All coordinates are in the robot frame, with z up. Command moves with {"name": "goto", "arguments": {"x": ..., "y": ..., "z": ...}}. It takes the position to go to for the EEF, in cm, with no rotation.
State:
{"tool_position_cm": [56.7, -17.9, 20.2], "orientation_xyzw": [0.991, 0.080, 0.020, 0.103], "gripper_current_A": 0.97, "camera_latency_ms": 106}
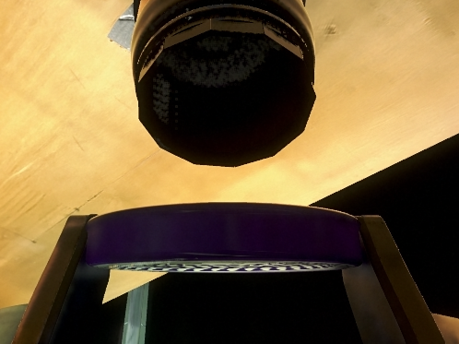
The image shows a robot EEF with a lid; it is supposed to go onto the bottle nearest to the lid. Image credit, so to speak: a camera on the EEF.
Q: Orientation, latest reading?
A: [0.991, 0.080, 0.020, 0.103]
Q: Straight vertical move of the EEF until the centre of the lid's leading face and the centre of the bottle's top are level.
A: {"name": "goto", "arguments": {"x": 56.7, "y": -17.9, "z": 15.5}}
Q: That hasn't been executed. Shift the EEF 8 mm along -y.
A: {"name": "goto", "arguments": {"x": 56.7, "y": -18.7, "z": 20.2}}
